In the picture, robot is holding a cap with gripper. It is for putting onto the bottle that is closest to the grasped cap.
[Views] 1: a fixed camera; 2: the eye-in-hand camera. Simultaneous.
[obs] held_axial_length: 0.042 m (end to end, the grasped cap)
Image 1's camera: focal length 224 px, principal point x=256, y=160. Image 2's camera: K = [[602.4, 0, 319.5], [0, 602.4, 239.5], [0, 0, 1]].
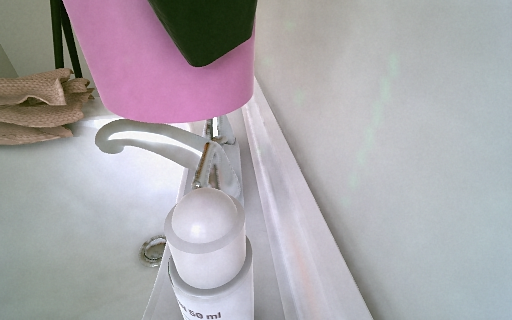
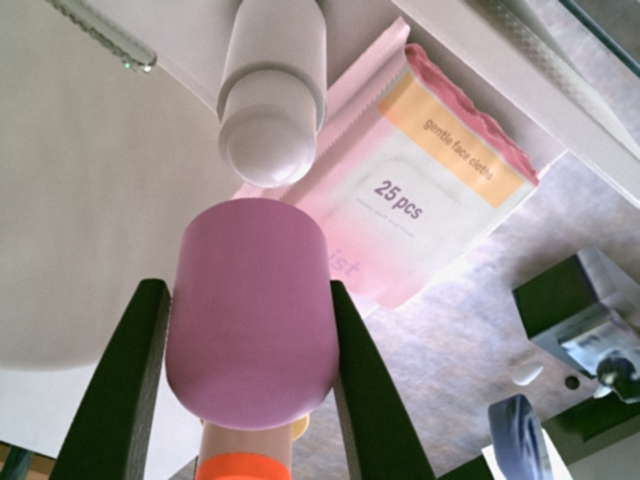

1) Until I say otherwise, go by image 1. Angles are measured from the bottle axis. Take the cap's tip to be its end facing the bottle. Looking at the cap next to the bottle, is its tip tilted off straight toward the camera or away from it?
Its tip is tilted off away from the camera.
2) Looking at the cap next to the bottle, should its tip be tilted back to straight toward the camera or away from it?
Its tip should be tilted back toward the camera.
